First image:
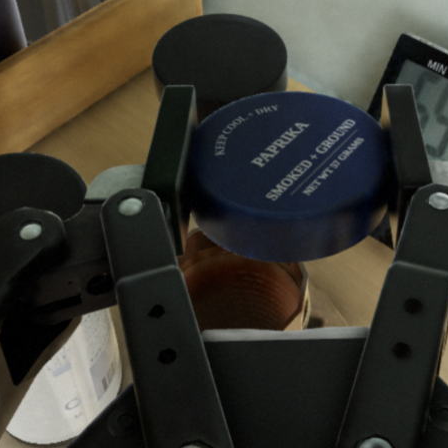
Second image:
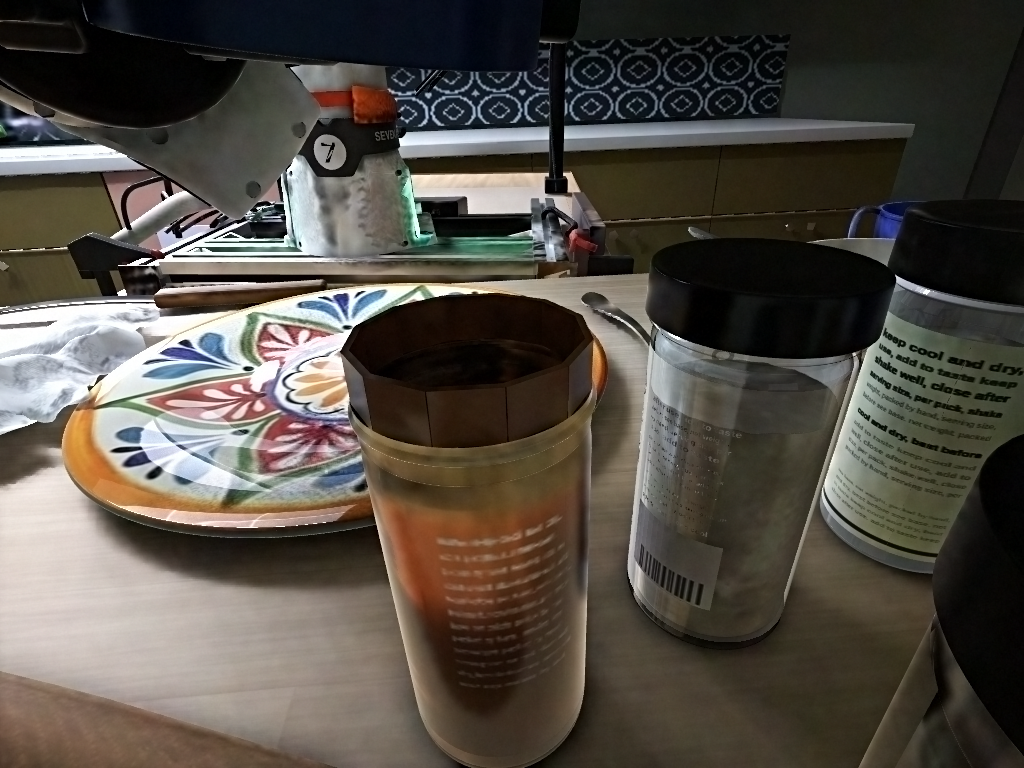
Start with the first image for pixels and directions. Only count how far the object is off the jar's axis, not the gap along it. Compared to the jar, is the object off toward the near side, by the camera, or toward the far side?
Toward the near side, 2.6 mm.

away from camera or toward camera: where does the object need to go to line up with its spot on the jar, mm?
away from camera, 2.6 mm

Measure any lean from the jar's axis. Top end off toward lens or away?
away

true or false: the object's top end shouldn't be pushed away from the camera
true

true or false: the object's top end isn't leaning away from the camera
false

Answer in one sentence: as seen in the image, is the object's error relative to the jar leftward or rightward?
Its error is rightward.
